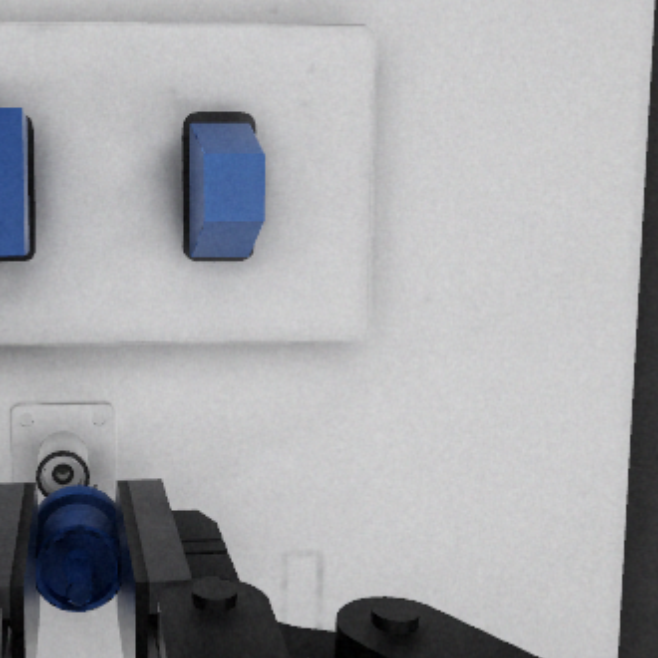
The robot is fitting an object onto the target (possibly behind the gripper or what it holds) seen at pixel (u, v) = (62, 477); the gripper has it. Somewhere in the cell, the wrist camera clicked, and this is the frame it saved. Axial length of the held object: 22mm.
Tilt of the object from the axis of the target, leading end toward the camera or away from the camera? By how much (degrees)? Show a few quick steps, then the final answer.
Leading end at x=77, y=527
20 mm back along its center line: x=78, y=586
If it were straight, that would be at x=79, y=572
The difference has a component of 14.4 px away from the camera
At about 7.13 px/mm, that's 14.4 / 7.13 = 2.0 mm
Its back end leans asin(2.0 / 20) = 6° that way, so its leading end points toward the camera
Answer: Toward, 6°
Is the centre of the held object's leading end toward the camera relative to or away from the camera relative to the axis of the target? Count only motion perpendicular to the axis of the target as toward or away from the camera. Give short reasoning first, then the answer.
Leading end at x=77, y=527, target at x=62, y=477
Gap along the axis ≈ 3.4 mm
Pushed straight on, it lands at x=77, y=521
Its miss has a component of 44.0 px away from the camera
Scale that way ≈ 6.2 px/mm
Offset = 44.0 / 6.2 = 7.1 mm
Answer: Away
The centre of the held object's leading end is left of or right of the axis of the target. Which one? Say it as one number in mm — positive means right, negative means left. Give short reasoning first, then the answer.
Leading end at x=77, y=527, target at x=62, y=477
Gap along the axis ≈ 3.4 mm
Pushed straight on, it lands at x=77, y=521
Its miss has a component of 13.9 px right
Scale that way ≈ 6.39 px/mm
Offset = 13.9 / 6.39 = 2.2 mm
Answer: 2.2
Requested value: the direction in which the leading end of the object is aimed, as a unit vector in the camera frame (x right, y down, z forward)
[-0.06, -0.22, 0.97]
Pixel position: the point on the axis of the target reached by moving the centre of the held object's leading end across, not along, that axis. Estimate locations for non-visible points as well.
x=62, y=483
